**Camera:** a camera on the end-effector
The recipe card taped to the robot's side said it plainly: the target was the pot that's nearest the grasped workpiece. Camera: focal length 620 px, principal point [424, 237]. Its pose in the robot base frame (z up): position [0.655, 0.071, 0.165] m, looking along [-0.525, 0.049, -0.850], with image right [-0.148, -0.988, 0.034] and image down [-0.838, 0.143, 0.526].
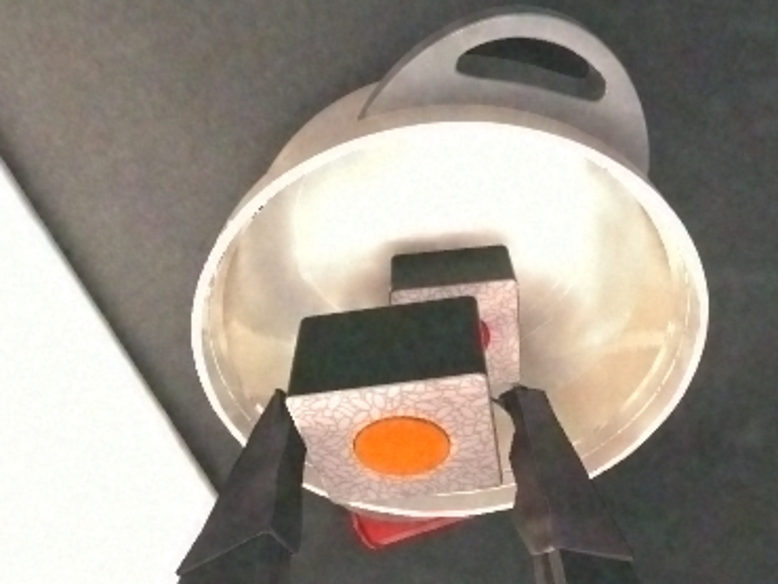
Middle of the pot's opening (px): [451, 361]
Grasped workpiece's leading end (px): [402, 362]
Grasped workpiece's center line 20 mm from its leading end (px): [402, 441]
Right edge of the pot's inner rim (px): [695, 348]
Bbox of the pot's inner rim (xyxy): [202, 132, 699, 512]
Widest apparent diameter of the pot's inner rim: 499 px
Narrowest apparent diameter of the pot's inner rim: 376 px
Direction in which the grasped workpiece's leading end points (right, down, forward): [-0.03, -0.61, 0.79]
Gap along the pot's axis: 3.3 mm
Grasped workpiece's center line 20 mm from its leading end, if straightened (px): [402, 434]
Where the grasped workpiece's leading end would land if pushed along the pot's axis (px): [402, 351]
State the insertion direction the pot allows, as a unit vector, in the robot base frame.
[0.00, 0.00, -1.00]
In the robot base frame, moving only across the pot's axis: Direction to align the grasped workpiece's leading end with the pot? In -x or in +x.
-x
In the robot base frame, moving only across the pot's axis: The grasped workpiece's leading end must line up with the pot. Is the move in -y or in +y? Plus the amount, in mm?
-y, 10.6 mm
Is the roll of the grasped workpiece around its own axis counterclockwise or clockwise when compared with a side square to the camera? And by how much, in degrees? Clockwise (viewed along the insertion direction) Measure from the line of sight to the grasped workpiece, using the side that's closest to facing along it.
Counterclockwise, 10 degrees
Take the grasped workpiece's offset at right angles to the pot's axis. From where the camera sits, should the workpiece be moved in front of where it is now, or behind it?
behind
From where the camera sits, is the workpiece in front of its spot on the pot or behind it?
in front
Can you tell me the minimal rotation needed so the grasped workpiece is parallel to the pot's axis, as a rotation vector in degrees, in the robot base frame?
[1, 6, 0]
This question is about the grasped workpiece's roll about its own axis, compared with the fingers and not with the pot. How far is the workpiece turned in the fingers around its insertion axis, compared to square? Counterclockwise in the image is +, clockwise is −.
8°
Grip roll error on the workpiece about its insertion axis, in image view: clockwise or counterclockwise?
counterclockwise
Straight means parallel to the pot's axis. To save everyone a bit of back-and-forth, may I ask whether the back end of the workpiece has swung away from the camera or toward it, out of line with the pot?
Away
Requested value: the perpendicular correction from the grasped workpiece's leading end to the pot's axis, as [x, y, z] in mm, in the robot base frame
[-5.0, -10.6, 0.0]
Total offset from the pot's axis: 11.7 mm
